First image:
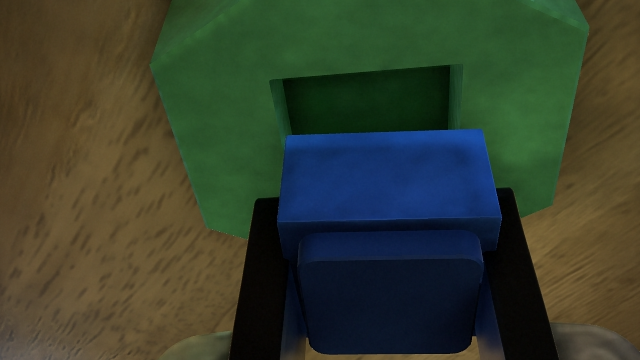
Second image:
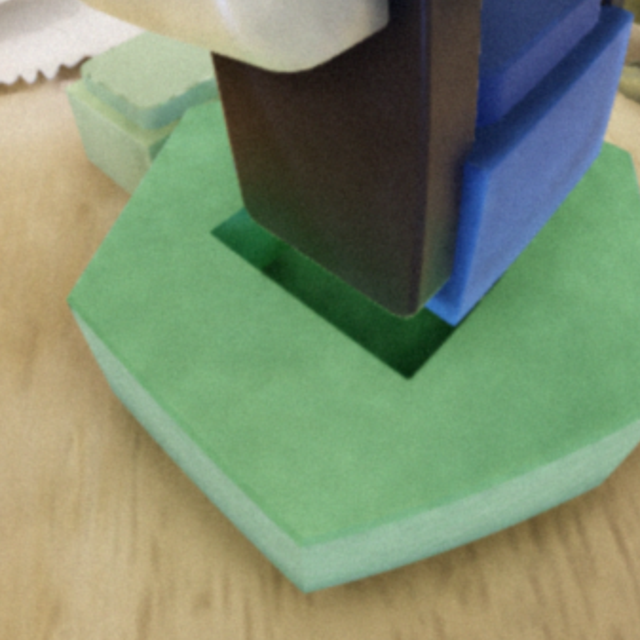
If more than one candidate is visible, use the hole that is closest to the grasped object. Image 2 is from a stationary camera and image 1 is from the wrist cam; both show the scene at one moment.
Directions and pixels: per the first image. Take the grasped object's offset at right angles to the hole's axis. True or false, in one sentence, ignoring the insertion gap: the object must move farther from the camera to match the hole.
False, it must not move farther from the camera.
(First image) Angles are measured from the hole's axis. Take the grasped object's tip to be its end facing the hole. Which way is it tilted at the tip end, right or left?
right
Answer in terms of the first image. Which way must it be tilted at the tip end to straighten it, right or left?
left
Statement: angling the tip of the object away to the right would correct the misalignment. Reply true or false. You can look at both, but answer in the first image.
false
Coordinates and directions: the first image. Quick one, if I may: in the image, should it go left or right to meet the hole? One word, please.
left
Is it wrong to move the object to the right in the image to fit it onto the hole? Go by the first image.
Yes
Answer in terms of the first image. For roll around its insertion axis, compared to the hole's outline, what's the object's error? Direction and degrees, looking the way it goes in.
Clockwise 1.8°
